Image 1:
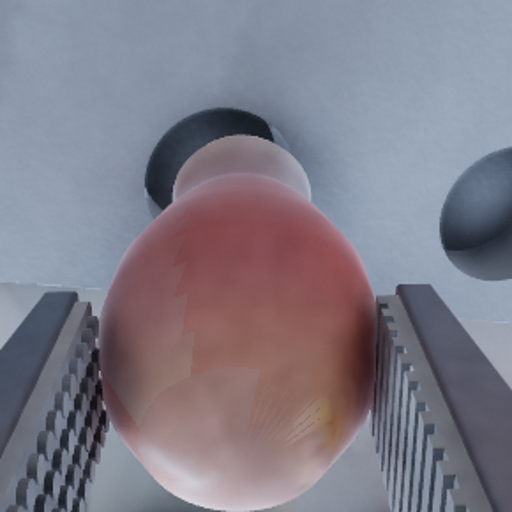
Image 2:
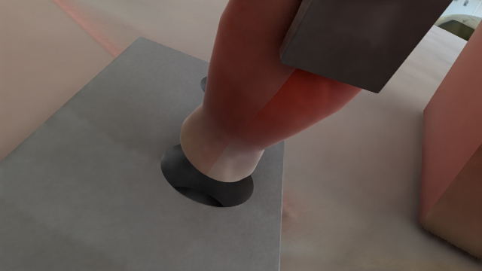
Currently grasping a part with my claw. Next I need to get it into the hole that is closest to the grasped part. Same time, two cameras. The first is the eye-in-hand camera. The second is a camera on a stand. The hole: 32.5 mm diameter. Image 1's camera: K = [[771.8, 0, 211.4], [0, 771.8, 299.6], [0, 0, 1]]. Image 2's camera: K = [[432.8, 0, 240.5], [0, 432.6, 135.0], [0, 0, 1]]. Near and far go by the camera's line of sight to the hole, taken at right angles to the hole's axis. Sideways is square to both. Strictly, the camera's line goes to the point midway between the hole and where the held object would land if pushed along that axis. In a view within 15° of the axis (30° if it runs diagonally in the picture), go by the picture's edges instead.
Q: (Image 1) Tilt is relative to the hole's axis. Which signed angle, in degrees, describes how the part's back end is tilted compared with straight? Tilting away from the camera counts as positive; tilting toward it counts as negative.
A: +4°

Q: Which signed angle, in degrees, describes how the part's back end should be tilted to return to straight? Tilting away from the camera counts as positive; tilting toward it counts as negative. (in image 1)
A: -4°

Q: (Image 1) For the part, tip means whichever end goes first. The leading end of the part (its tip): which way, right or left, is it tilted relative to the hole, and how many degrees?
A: Right, 14°

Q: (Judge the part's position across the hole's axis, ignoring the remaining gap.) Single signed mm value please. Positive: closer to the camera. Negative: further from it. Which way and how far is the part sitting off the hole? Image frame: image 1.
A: -2

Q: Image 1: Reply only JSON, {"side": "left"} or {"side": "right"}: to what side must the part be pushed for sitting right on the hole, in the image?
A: {"side": "left"}

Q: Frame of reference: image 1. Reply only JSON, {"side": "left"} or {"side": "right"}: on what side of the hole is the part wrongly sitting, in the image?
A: {"side": "right"}
